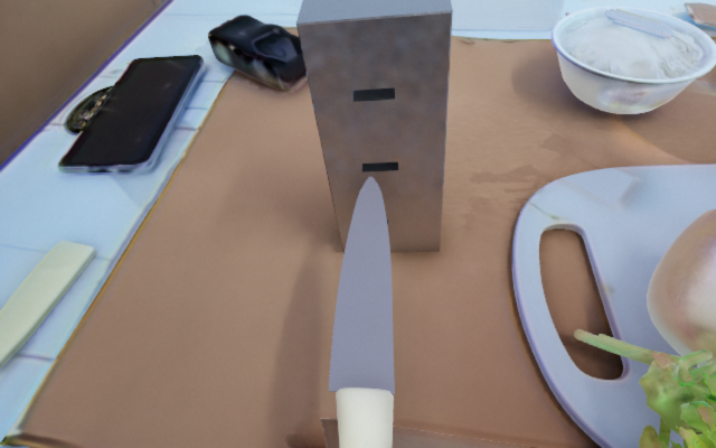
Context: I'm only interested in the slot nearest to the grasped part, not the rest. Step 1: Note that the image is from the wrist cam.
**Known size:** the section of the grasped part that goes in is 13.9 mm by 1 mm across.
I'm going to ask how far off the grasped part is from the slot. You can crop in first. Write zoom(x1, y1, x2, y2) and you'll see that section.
zoom(300, 130, 430, 260)
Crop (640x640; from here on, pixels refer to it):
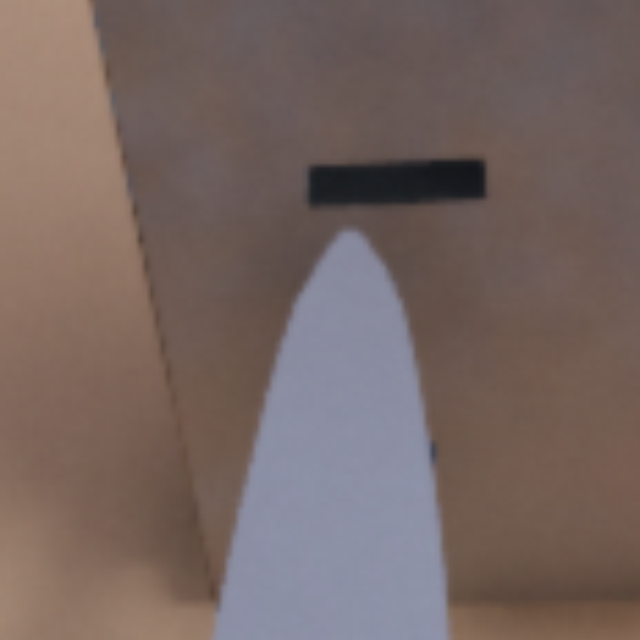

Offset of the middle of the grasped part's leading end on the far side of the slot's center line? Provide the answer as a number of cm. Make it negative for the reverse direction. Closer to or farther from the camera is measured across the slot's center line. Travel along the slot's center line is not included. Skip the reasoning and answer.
-0.6

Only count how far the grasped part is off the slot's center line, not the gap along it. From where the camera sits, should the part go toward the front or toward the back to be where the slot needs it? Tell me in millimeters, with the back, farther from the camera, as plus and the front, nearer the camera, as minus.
+6 mm

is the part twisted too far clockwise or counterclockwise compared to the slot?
clockwise

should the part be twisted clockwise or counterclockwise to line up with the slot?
counterclockwise

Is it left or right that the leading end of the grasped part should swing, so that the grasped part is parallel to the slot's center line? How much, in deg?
0°

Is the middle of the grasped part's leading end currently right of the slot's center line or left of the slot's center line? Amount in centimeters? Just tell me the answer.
0.4 cm left

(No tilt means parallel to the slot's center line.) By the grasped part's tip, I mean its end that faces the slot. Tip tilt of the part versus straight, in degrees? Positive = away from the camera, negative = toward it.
-3°

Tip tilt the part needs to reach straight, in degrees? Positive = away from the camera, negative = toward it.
+3°

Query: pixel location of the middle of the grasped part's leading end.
(350, 231)

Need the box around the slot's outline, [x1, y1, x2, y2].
[301, 158, 486, 208]

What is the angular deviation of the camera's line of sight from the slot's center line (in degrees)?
41

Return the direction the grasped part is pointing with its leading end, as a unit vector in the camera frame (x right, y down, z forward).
[0.05, -0.79, 0.62]

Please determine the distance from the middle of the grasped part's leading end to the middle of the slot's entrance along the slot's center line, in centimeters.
1.4

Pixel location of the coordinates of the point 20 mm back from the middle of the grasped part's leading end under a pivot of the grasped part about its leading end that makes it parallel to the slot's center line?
(345, 381)

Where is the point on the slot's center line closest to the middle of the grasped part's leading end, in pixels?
(392, 275)

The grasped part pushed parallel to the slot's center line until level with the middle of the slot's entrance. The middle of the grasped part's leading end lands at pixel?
(354, 140)

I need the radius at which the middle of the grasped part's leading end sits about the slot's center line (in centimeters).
0.7
